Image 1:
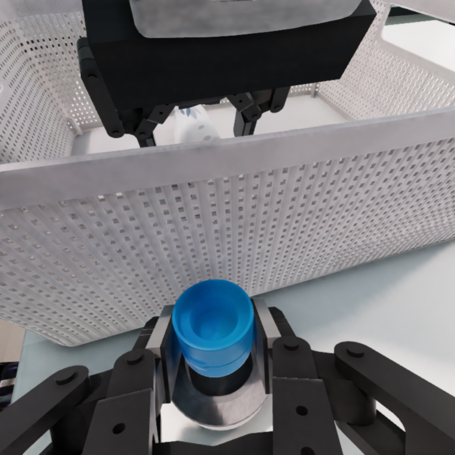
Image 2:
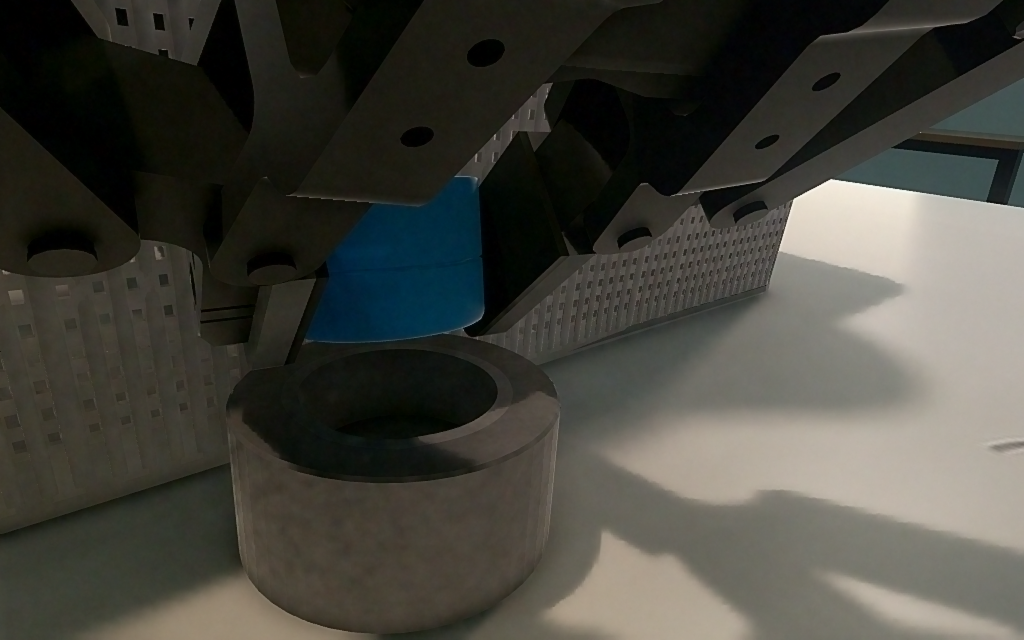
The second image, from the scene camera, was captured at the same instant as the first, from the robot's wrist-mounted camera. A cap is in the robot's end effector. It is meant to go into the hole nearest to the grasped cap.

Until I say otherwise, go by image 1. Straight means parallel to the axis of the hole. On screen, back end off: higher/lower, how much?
Higher, 12.4°
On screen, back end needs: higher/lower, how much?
Lower, 12.4°
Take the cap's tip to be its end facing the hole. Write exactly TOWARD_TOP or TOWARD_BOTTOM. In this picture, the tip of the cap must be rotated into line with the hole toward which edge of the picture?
TOWARD_TOP
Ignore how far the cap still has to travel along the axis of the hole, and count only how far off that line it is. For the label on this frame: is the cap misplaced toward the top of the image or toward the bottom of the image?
Top
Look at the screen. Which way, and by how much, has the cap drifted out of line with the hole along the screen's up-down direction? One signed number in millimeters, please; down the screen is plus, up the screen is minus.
-3 mm
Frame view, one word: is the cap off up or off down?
up
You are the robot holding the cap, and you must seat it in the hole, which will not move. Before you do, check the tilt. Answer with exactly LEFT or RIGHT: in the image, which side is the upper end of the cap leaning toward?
LEFT
